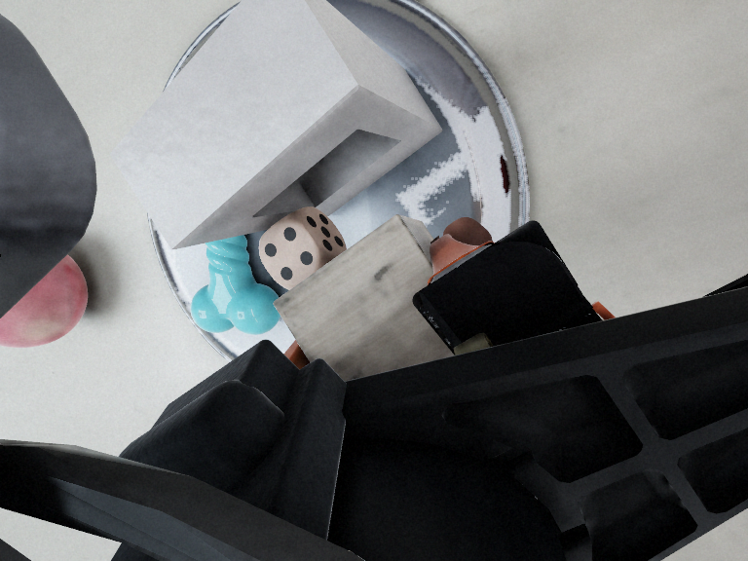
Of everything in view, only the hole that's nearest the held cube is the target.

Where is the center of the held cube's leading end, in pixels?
(355, 256)
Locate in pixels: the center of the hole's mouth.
(332, 176)
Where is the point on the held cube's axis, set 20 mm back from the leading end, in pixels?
(386, 304)
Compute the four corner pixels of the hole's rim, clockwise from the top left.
(250, 218), (357, 128), (401, 140), (315, 207)
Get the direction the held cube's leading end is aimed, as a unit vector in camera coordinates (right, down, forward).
[-0.54, -0.84, 0.06]
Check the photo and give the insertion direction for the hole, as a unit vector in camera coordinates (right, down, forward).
[-0.54, -0.84, -0.02]
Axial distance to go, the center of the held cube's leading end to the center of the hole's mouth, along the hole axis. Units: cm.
3.23 cm
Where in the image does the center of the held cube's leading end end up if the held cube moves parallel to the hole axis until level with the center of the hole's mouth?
(305, 178)
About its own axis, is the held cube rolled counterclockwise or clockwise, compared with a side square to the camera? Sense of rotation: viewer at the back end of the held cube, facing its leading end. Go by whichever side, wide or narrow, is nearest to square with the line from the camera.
counterclockwise
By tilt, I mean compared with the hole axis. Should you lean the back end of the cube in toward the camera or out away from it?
away
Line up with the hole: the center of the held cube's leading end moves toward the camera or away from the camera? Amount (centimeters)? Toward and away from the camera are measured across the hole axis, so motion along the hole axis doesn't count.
1.85 cm away
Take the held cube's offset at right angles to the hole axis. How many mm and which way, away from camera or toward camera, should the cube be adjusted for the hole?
18.5 mm away from the camera.
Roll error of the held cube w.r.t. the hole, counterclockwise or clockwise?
clockwise
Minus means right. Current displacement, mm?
8.9 mm
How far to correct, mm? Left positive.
-8.9 mm
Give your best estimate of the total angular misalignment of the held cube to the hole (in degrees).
4
